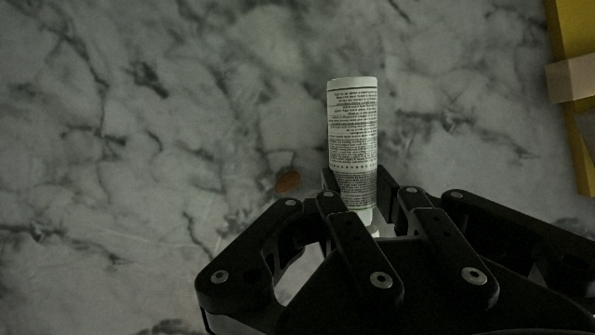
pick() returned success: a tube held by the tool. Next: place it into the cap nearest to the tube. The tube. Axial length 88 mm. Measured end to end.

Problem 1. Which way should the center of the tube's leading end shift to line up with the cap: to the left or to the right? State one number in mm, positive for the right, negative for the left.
+0.4

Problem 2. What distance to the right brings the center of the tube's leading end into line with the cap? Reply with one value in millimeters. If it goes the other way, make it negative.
+0.4

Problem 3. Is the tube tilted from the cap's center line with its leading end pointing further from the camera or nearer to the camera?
Further

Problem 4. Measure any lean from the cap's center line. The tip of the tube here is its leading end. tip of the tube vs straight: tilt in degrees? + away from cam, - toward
+7.6°

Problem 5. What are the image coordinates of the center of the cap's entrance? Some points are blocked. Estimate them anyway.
[355, 229]

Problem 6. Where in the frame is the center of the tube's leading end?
[353, 220]

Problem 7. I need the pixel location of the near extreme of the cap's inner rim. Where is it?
[356, 236]

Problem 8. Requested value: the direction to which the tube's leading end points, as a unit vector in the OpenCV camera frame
[0.06, 0.97, 0.22]

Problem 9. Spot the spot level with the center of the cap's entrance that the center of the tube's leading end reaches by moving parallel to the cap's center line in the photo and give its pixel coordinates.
[355, 229]

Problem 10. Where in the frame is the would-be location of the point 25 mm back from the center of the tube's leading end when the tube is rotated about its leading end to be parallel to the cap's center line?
[349, 182]
